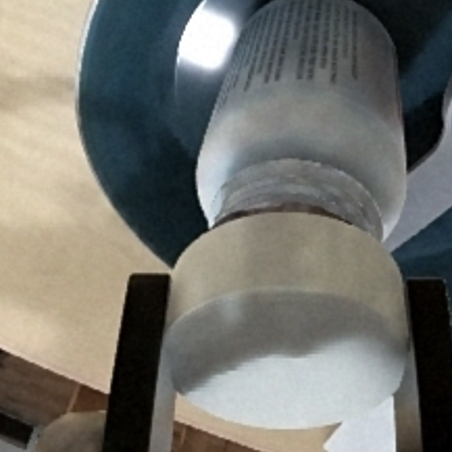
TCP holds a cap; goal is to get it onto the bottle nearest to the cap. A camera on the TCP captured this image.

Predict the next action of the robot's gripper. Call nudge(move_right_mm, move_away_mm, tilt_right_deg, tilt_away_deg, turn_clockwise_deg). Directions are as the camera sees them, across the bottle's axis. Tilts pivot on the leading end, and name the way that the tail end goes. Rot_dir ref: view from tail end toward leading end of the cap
nudge(0.2, 5.9, -6, 1, 0)
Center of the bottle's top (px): [291, 268]
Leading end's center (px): [286, 297]
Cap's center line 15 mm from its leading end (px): [285, 362]
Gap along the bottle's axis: 12.7 mm
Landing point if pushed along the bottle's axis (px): [293, 249]
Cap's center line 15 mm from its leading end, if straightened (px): [277, 362]
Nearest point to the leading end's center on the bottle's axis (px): [284, 316]
